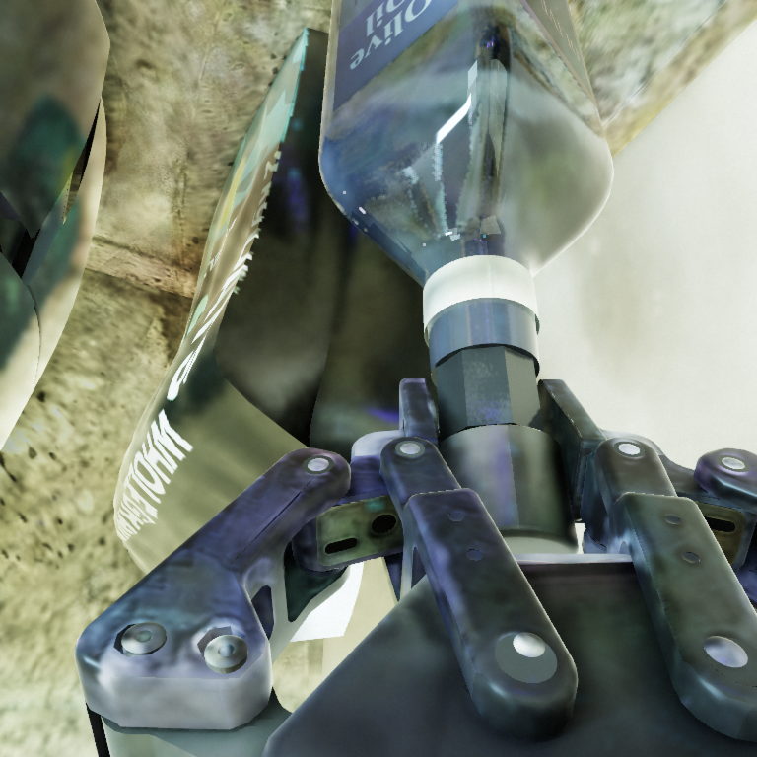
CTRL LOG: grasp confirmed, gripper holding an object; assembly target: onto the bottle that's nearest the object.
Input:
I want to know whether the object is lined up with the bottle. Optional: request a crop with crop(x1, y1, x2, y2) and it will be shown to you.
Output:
crop(360, 390, 560, 590)
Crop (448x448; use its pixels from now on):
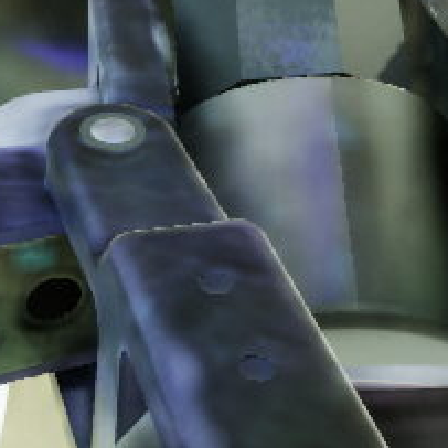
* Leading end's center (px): [300, 150]
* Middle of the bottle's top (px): [296, 125]
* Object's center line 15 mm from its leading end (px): [315, 279]
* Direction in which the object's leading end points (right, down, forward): [0.01, -0.81, 0.58]
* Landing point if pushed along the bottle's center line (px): [298, 127]
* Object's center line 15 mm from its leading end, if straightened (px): [313, 283]
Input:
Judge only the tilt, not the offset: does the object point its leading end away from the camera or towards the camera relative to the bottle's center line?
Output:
Away
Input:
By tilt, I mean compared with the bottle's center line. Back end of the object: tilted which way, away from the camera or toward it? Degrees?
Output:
Toward the camera, 4.5°
